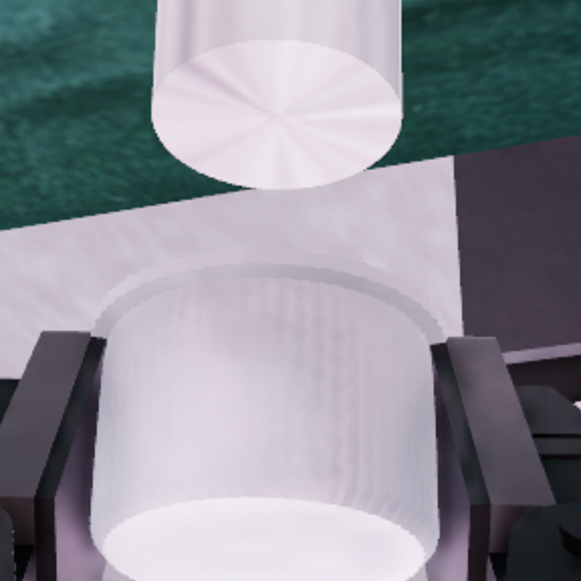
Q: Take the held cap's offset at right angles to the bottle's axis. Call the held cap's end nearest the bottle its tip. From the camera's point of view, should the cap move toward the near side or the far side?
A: Toward the near side.
